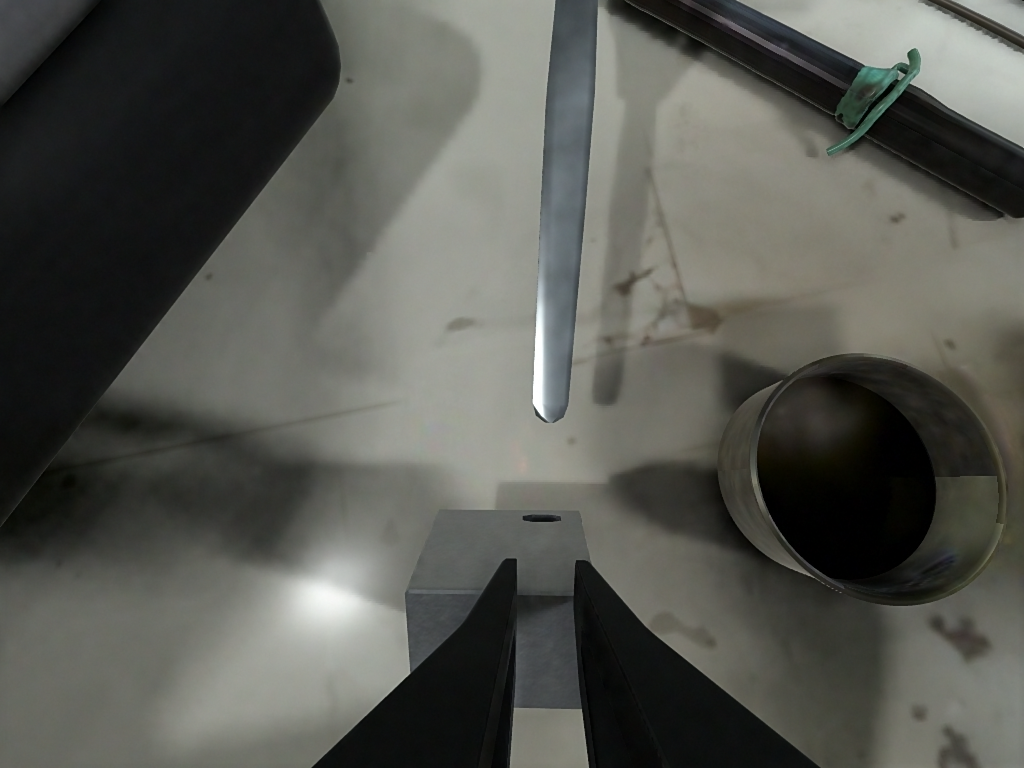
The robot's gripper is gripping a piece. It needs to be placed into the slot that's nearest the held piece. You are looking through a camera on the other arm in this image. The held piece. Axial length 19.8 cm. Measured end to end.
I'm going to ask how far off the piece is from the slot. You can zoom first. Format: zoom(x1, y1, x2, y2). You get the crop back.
zoom(380, 240, 710, 570)
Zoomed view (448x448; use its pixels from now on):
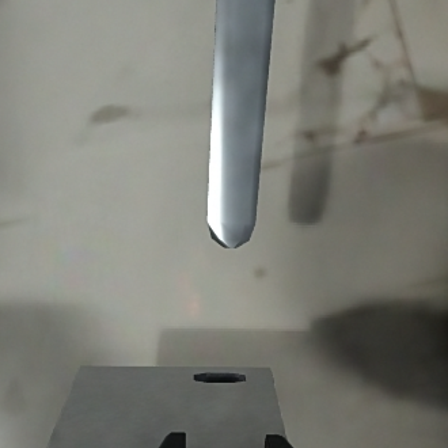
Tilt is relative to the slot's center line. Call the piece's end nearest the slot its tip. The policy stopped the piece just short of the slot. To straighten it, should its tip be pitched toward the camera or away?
Its tip should be pitched away from the camera.
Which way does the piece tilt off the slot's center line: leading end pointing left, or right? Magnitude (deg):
3° left
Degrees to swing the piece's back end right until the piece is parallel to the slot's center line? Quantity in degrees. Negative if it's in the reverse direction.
-3
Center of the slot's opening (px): [219, 377]
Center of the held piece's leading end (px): [229, 247]
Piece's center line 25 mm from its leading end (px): [236, 140]
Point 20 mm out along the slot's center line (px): [219, 300]
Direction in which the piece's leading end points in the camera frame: [-0.06, 1.00, 0.00]
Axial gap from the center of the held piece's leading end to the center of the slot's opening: 33 mm
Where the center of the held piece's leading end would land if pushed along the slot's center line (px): [228, 375]
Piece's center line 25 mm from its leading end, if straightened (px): [230, 140]
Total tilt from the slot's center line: 13°
